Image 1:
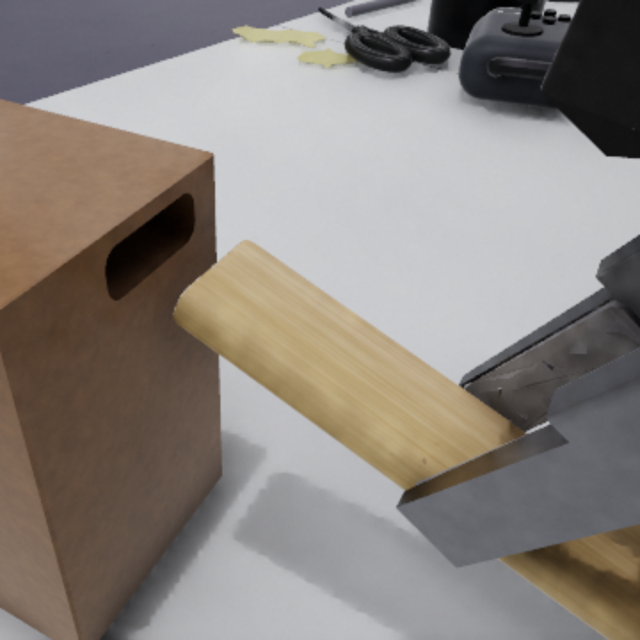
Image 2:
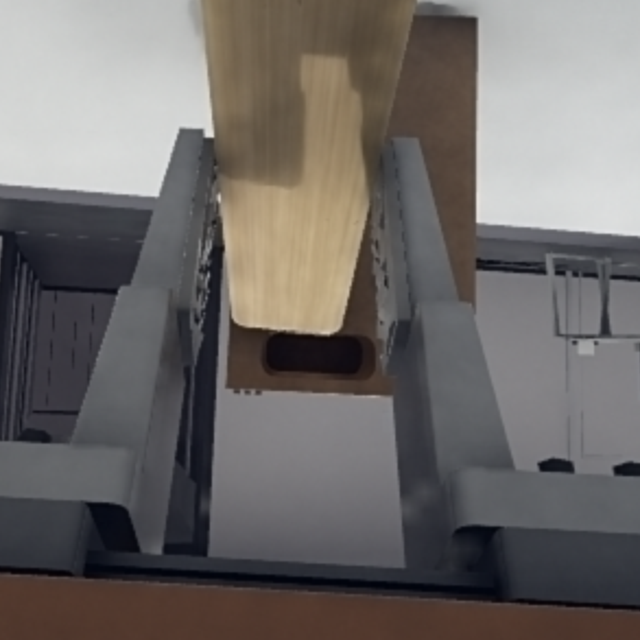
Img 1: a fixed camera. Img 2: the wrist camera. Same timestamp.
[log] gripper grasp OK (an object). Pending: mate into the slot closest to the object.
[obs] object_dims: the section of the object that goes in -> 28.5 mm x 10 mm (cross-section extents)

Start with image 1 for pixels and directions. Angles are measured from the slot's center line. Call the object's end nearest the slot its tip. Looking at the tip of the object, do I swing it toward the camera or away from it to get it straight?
Away

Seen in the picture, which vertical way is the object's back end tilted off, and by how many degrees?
Down, 17.1°

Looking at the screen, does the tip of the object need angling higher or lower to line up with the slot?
Lower

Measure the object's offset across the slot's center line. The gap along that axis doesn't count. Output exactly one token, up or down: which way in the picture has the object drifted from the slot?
down

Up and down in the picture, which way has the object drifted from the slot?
Down

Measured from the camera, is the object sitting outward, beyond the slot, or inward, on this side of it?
Outward
